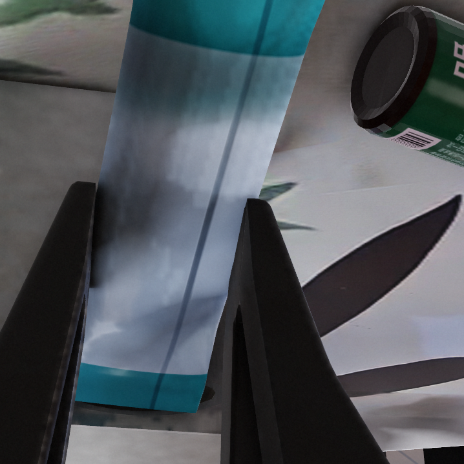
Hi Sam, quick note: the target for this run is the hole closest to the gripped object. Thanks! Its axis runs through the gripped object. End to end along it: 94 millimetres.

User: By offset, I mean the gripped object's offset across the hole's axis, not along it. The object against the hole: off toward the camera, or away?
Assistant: toward the camera
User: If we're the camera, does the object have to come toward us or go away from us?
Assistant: away from us
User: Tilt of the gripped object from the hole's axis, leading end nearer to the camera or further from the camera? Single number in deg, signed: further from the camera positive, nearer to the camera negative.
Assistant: -21.0
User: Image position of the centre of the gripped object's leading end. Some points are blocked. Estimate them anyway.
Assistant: x=126, y=404
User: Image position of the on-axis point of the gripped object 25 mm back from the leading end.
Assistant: x=152, y=301
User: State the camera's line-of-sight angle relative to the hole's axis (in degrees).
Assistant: 22.8 degrees
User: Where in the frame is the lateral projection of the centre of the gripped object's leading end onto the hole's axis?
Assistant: x=134, y=385
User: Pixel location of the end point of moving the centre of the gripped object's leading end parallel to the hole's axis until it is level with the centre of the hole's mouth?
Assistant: x=125, y=408
